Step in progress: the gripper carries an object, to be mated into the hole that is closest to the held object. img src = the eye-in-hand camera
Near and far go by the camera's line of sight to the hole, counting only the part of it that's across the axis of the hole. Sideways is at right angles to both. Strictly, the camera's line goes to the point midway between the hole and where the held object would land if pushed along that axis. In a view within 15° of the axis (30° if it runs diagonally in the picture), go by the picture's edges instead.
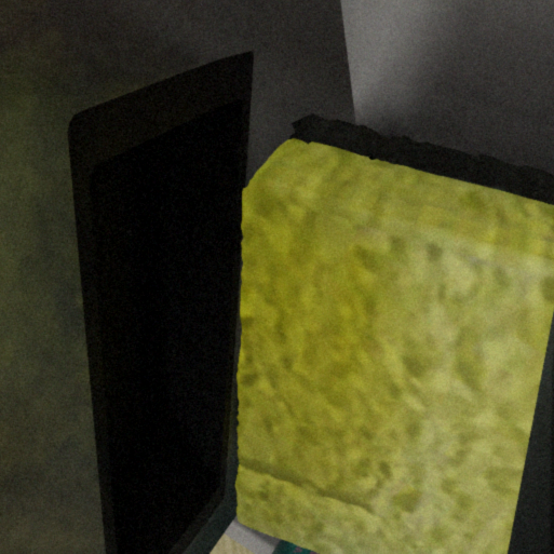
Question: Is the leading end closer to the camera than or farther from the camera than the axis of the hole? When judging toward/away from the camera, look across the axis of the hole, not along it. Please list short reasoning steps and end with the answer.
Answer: Leading end at [255, 338], hole at [176, 380]
Gap along the axis ≈ 4.5 mm
Pushed straight in, it lands at [230, 327]
Its miss has a component of 23.7 px farther from the camera
Scale that way ≈ 2.85 px/mm
Offset = 23.7 / 2.85 = 8.3 mm
Final answer: Farther
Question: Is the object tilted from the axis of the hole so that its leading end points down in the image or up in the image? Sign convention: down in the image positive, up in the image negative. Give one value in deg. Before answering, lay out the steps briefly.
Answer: Leading end at [255, 338]
30 mm back along its center line: [444, 397]
If it were straight, that would be at [437, 418]
The difference has a component of 23.0 px up in the image
At about 7.15 px/mm, that's 23.0 / 7.15 = 3.2 mm
Its back end leans asin(3.2 / 30) = 6° that way, so its leading end points down in the image
Final answer: +6
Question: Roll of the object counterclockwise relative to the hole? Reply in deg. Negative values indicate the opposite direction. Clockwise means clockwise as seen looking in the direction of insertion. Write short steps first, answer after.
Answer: Across its leading end, its midline runs from [226, 382] to [279, 300]
Matched to the hole, that would run from [227, 379] to [279, 303]
So it's rolled about 4° counterclockwise
Final answer: +4
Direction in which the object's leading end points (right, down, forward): [-0.95, -0.26, 0.15]
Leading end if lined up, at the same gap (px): [203, 393]
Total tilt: 8°
